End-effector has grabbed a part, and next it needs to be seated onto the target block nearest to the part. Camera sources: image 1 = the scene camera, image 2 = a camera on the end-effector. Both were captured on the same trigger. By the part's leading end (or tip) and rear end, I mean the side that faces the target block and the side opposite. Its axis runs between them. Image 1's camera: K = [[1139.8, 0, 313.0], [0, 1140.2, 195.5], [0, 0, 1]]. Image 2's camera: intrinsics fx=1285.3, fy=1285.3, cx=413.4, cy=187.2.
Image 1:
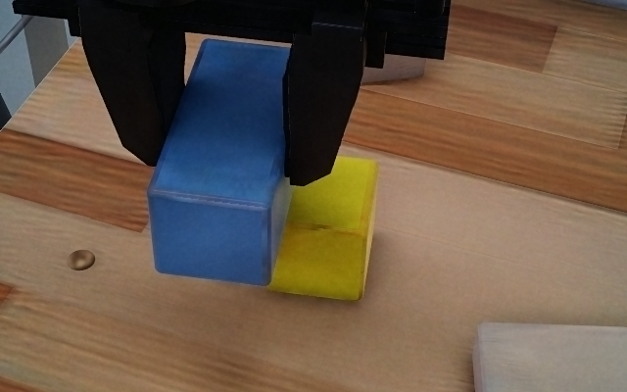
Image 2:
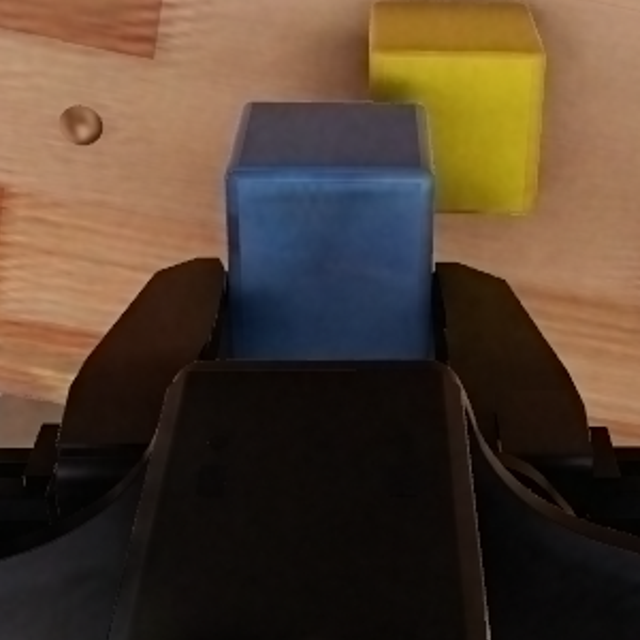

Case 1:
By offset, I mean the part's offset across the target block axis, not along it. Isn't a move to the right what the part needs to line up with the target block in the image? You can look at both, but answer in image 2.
Yes
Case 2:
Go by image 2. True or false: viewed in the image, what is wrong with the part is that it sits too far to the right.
False
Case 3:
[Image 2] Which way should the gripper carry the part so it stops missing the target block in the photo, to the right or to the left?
It should carry it to the right.
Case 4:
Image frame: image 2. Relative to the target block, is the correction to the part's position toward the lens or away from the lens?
Toward the lens
